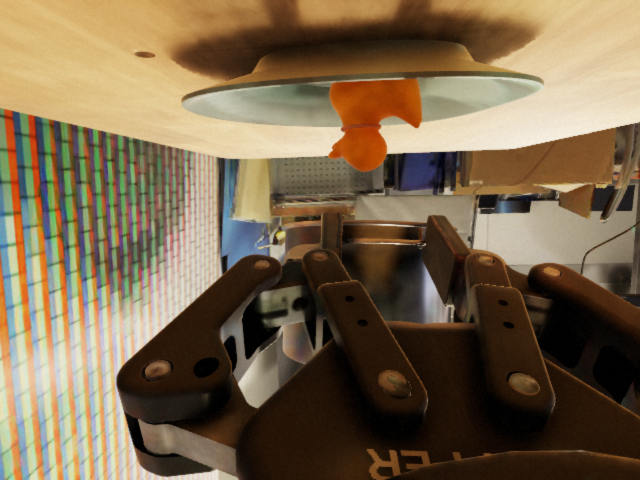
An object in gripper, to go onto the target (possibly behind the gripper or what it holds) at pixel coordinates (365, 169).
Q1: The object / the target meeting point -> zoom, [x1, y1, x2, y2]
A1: [240, 110, 490, 360]
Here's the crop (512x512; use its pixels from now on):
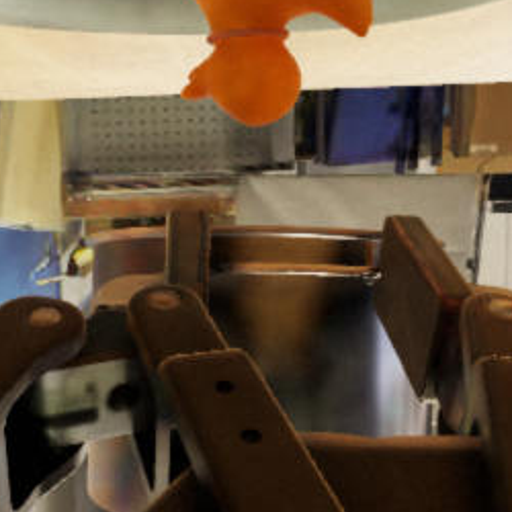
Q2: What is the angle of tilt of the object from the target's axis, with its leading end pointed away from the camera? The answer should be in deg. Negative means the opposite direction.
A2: 11
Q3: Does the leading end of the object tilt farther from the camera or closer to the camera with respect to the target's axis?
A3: farther
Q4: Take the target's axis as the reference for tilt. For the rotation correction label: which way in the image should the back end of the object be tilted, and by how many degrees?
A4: Right, 2°
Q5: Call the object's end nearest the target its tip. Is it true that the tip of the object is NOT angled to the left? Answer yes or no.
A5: yes
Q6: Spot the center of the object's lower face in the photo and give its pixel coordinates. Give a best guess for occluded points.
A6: x=260, y=242
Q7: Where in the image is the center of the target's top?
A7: x=257, y=121
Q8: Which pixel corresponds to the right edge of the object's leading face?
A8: x=442, y=244
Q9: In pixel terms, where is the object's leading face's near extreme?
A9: x=261, y=223
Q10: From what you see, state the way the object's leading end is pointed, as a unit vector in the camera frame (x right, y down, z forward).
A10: [0.02, -1.00, 0.05]
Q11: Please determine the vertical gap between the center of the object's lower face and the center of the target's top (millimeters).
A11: 32.5 mm
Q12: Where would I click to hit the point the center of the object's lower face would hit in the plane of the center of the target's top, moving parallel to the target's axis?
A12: x=258, y=121
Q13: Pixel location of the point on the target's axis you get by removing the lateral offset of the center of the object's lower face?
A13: x=259, y=242
